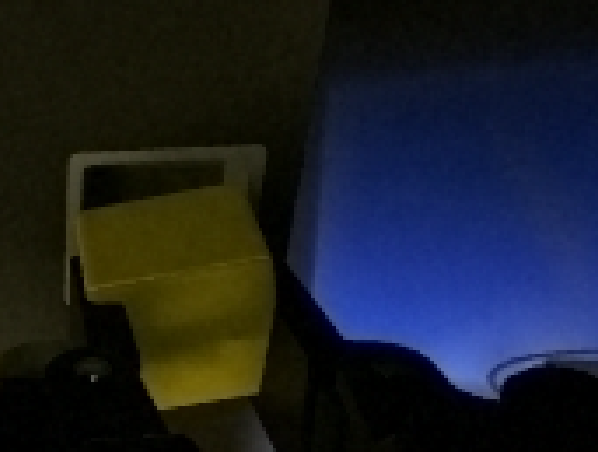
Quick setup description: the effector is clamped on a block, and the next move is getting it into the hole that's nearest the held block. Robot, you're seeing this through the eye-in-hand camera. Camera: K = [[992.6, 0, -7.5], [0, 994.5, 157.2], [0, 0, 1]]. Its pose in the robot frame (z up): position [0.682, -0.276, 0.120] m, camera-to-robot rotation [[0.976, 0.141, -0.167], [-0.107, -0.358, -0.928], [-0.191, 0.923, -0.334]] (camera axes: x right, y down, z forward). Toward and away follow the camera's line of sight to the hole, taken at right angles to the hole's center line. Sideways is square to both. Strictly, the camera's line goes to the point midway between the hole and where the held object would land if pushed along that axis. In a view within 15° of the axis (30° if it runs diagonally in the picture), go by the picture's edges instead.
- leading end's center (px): (167,258)
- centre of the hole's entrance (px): (161,229)
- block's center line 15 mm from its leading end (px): (182,314)
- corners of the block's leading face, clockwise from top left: (73,209), (241,177), (255,304), (100,331)
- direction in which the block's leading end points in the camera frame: [-0.01, -0.51, 0.86]
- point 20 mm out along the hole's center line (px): (188,303)
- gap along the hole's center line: 0.4 cm
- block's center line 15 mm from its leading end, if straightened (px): (187,315)
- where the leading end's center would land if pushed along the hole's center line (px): (162,242)
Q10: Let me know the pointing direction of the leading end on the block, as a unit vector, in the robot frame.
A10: [-0.22, -0.61, -0.76]
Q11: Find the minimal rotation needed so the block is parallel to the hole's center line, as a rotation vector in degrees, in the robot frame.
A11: [0, 3, -2]
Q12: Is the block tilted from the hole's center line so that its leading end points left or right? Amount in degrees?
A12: 2.9° right
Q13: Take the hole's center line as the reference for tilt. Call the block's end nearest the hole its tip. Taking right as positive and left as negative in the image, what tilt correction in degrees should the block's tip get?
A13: -2.9°
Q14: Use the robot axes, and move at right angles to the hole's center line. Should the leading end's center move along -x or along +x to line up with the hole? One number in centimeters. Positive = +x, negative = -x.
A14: 0.0
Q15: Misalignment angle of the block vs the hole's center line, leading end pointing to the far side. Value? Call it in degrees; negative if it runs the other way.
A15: 1.8
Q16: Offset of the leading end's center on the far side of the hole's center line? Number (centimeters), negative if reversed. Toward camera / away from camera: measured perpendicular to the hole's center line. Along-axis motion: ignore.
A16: 0.3
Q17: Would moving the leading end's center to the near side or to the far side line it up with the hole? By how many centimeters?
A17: 0.3 cm to the near side
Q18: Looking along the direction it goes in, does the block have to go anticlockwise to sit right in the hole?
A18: No
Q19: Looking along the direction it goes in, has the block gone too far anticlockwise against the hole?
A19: Yes
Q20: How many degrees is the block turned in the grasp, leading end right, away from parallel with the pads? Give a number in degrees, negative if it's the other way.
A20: -0.1
